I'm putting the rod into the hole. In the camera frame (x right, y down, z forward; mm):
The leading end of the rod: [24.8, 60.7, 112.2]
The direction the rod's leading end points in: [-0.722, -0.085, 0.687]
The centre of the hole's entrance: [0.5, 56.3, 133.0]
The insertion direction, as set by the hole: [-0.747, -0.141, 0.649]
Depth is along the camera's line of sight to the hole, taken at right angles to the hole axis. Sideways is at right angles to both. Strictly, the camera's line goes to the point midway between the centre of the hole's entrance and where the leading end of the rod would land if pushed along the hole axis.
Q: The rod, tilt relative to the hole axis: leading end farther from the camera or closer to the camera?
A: farther

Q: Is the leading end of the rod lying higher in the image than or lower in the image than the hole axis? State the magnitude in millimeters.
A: higher, 0.3 mm

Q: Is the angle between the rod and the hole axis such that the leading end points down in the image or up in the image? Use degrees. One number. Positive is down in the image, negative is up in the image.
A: +1.2
